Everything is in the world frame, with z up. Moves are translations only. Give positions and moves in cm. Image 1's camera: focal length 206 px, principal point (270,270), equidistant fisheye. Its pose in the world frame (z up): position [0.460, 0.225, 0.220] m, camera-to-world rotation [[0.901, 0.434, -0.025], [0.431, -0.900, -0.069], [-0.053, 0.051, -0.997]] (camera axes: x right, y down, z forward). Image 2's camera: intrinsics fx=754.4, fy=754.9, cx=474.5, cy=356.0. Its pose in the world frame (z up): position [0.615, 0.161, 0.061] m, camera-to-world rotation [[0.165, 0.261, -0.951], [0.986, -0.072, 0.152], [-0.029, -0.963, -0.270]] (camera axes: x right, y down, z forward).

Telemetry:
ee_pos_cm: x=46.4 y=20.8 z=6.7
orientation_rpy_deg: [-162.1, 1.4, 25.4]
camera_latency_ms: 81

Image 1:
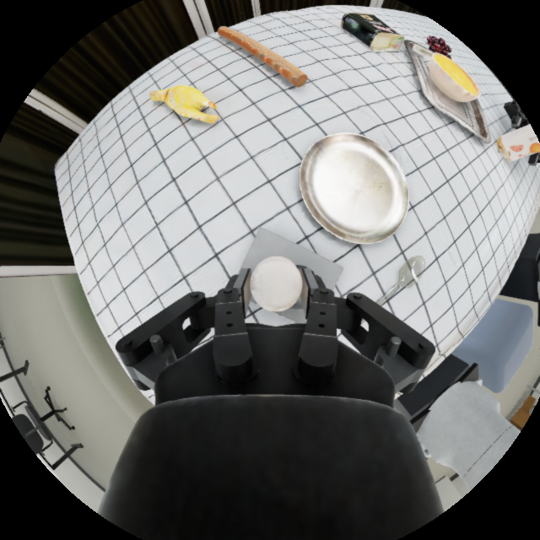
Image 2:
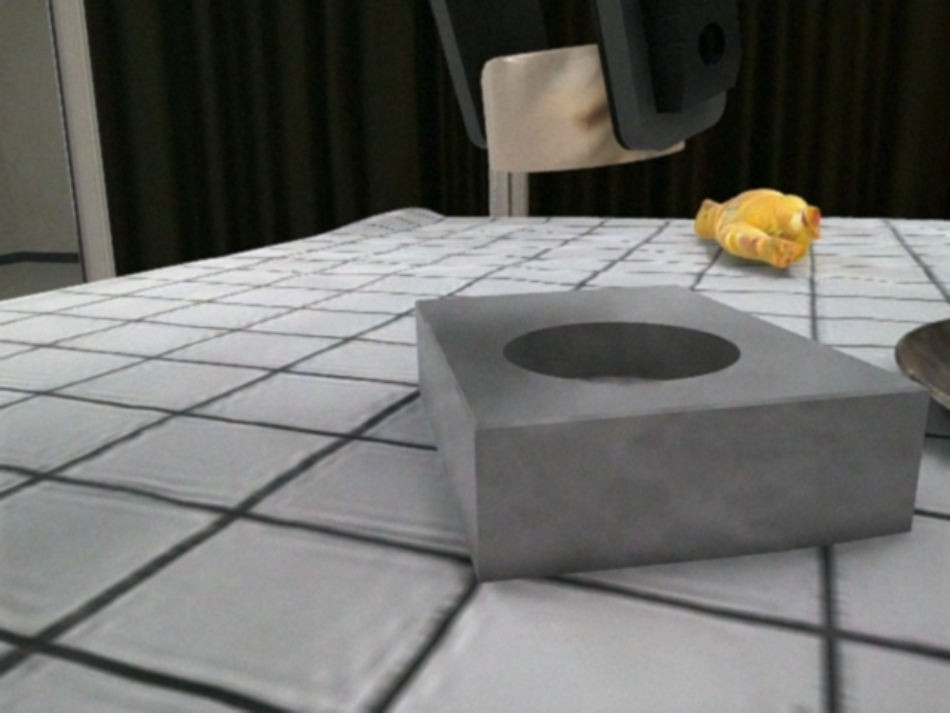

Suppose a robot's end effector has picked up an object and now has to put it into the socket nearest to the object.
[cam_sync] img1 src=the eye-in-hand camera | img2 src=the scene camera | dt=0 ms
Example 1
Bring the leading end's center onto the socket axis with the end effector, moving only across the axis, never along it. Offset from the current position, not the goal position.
x=2.3 y=0.0 z=0.0
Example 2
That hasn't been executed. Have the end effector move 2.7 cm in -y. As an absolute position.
x=46.4 y=18.1 z=6.7
